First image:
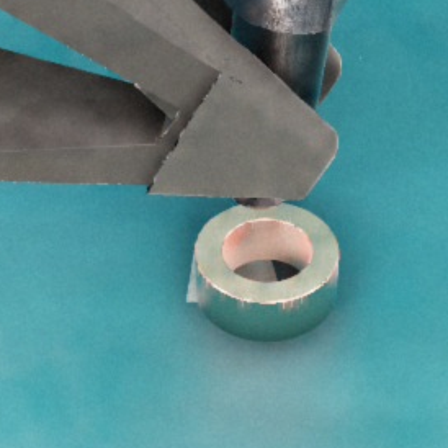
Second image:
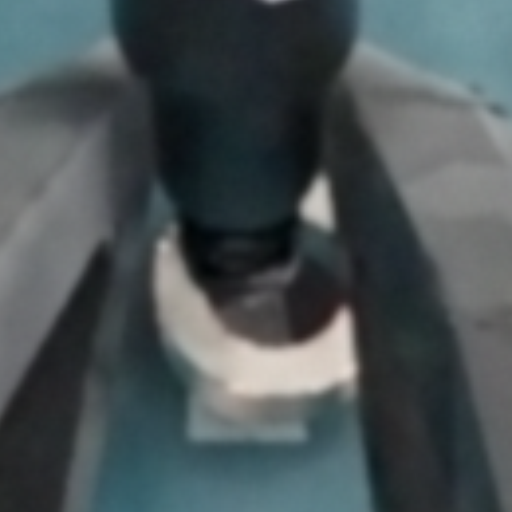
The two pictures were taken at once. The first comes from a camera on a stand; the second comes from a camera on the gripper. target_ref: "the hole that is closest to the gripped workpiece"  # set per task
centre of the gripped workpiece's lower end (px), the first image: (255, 190)
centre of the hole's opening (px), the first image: (267, 249)
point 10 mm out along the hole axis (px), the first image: (267, 207)
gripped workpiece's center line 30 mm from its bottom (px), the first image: (276, 48)
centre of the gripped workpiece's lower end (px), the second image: (240, 260)
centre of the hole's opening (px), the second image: (276, 279)
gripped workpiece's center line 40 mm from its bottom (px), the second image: (237, 15)
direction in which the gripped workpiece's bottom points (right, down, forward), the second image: [-0.05, 0.57, 0.82]
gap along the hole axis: 10.4 mm
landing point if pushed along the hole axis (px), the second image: (241, 299)
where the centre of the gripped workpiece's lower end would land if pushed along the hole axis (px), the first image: (255, 234)

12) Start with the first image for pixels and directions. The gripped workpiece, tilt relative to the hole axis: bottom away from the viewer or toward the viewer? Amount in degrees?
0 deg

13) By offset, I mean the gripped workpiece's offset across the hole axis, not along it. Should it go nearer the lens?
Yes

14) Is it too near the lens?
No

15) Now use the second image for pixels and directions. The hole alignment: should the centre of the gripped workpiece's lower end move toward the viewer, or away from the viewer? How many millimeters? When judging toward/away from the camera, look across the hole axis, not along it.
away, 2.2 mm

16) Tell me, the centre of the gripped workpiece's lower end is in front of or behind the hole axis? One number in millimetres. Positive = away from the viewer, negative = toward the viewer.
-2.2
